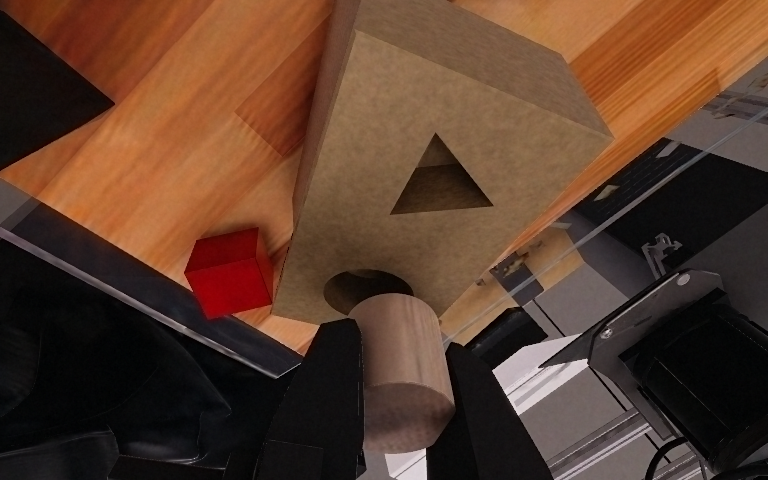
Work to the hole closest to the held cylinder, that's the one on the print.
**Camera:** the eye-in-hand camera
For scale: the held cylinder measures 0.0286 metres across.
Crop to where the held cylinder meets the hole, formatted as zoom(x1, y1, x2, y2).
zoom(260, 230, 510, 480)
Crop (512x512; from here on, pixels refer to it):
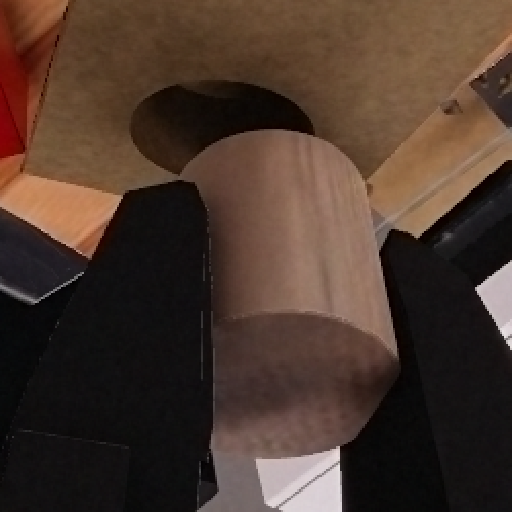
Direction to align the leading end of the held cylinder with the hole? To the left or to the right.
Left
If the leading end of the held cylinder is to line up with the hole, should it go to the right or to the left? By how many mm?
7.8 mm left
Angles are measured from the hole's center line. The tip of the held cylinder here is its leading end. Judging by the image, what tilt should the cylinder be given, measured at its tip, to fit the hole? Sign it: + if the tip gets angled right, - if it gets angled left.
3°
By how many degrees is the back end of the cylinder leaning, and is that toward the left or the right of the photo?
3°, toward the right.
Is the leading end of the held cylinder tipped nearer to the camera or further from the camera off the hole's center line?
Further
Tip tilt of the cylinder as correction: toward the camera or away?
As correction, the tip should be tilted 16° toward the camera.
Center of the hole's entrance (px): (222, 136)
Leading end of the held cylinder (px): (269, 202)
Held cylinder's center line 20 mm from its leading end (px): (275, 318)
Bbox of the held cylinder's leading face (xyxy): [173, 127, 366, 267]
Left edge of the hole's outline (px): (129, 131)
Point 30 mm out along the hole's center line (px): (205, 328)
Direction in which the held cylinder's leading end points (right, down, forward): [-0.02, -0.53, 0.85]
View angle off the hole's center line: 57 deg
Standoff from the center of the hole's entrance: 11.3 mm
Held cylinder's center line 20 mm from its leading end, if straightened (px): (264, 340)
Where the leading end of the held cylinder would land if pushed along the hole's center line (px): (271, 137)
